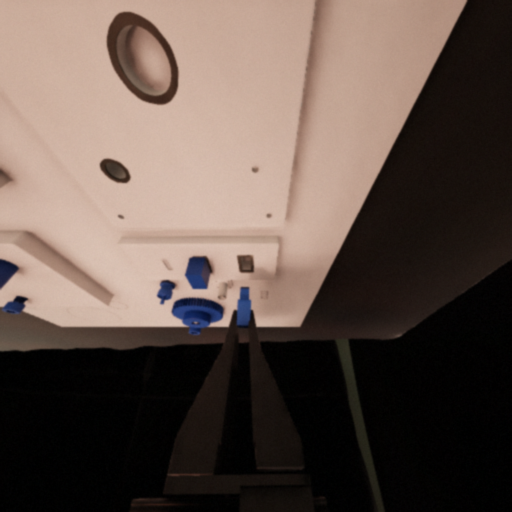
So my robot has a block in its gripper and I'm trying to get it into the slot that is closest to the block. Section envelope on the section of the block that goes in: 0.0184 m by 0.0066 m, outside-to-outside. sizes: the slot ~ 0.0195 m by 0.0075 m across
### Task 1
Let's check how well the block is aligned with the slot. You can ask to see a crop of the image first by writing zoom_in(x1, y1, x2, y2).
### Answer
zoom_in(170, 220, 300, 350)
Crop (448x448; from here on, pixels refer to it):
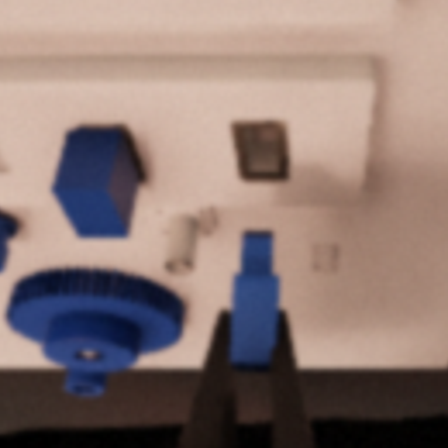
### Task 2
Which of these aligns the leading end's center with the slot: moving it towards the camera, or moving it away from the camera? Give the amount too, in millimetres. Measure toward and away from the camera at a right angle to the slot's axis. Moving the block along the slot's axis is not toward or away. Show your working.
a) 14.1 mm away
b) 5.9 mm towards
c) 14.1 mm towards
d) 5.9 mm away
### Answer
Leading end at (256, 245), slot at (262, 153)
Gap along the axis ≈ 21.0 mm
Pushed straight in, it lands at (260, 167)
Its miss has a component of 13.9 px away from the camera
Scale that way ≈ 2.37 px/mm
Offset = 13.9 / 2.37 = 5.9 mm
So: b
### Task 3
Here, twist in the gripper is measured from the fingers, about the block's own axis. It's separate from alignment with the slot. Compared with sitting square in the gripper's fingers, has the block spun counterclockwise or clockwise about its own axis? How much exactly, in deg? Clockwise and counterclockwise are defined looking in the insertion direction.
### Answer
clockwise, 5°
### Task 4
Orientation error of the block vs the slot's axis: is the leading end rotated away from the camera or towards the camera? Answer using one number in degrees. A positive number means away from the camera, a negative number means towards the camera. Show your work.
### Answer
If it were straight, the block would be seen about 63° from end-on
It's seen about 71° from end-on
Its rear end leans 71 - 63 = 8° away from the camera, so its leading end points towards the camera
So: -8
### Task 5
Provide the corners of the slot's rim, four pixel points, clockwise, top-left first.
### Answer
(243, 128), (276, 128), (279, 175), (249, 176)
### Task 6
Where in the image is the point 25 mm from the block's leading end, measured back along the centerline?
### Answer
(252, 362)
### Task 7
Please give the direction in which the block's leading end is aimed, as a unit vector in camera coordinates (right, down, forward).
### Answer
[0.01, -0.87, 0.49]
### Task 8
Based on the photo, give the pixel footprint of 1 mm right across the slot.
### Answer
4.2
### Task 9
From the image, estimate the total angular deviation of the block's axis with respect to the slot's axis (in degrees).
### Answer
8°
